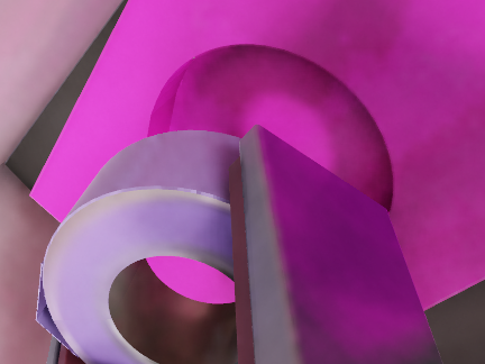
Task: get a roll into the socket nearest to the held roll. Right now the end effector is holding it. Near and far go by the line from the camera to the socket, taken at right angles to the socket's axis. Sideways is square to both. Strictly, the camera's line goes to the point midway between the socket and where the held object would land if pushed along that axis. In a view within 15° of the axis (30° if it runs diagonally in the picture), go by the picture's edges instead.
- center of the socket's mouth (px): [253, 174]
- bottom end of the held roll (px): [197, 252]
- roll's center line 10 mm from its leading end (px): [182, 289]
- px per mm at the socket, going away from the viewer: 4.2
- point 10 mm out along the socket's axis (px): [230, 202]
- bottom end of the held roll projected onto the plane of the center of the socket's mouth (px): [249, 187]
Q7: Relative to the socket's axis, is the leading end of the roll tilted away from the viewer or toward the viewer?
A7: away
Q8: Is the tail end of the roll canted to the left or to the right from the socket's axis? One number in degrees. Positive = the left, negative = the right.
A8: -10
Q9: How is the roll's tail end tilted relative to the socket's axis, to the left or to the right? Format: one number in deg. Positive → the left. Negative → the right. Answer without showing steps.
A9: -10
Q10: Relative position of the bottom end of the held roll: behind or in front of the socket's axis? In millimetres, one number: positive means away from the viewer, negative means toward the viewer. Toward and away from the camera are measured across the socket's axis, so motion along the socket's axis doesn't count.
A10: 3.0
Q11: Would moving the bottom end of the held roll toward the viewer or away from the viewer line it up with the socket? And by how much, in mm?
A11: toward, 3.0 mm
